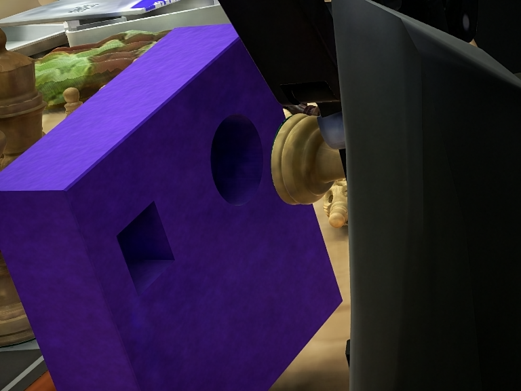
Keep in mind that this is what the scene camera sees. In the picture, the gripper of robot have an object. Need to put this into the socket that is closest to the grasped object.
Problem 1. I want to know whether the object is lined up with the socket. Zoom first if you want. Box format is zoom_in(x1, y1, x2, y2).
zoom_in(180, 30, 390, 240)
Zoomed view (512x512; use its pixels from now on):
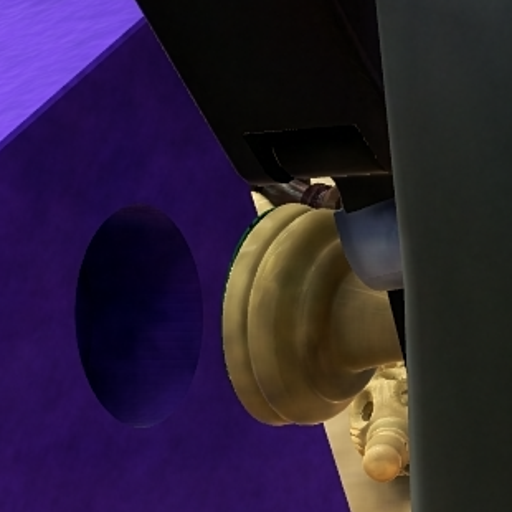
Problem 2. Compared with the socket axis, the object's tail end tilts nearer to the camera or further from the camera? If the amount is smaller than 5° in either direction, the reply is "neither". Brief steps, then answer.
Leading end at (277, 313)
10 mm back along its center line: (338, 318)
If it were straight, that would be at (337, 312)
The difference has a component of 1.3 px further from the camera
At about 3.85 px/mm, that's 1.3 / 3.85 = 0.3 mm
Its tail end leans asin(0.3 / 10) = 2° that way, so its leading end points nearer to the camera
Answer: neither
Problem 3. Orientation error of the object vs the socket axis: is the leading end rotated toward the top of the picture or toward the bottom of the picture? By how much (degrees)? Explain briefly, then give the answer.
Leading end at (277, 313)
10 mm back along its center line: (338, 318)
If it were straight, that would be at (337, 312)
The difference has a component of 6.5 px toward the bottom of the picture
At about 7.23 px/mm, that's 6.5 / 7.23 = 0.9 mm
Its tail end leans asin(0.9 / 10) = 5° that way, so its leading end points toward the top of the picture
Answer: 5° up
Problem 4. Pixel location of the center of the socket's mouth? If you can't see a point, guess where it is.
(140, 315)
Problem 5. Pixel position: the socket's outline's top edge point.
(137, 202)
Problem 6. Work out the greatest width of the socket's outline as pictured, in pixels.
224
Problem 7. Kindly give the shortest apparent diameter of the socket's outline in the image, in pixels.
128
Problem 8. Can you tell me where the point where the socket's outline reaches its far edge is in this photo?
(203, 313)
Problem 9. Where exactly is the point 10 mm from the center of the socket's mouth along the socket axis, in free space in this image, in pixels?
(198, 313)
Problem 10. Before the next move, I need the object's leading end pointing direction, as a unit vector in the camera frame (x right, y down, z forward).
[-0.85, -0.08, 0.53]
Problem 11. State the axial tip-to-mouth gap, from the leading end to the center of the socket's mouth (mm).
23.2
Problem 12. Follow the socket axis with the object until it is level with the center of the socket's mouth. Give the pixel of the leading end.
(140, 316)
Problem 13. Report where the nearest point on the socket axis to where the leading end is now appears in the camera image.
(276, 312)
